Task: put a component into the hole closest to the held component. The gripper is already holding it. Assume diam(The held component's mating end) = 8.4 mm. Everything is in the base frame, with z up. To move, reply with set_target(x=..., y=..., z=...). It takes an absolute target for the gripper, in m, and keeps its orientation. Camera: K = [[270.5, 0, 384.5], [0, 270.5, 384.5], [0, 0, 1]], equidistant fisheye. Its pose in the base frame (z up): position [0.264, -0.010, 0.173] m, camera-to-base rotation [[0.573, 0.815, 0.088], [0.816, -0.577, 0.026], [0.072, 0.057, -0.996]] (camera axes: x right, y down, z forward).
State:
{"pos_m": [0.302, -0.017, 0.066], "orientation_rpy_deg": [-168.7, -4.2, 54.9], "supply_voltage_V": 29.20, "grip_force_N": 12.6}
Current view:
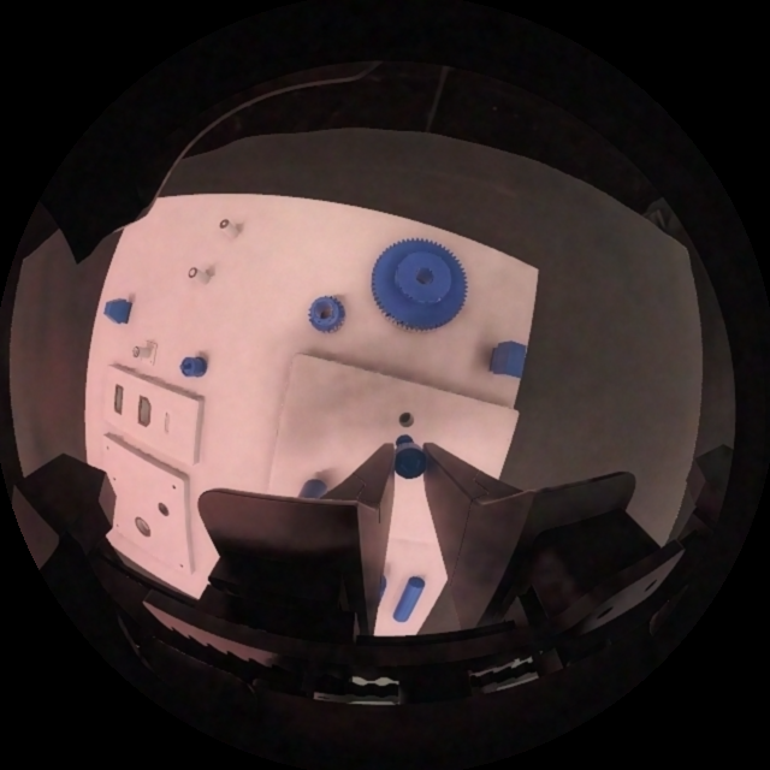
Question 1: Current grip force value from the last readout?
12.6 N
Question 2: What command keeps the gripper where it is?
set_target(x=0.302, y=-0.017, z=0.066)
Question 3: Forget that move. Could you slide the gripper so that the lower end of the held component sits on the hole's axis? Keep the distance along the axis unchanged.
set_target(x=0.302, y=-0.009, z=0.066)
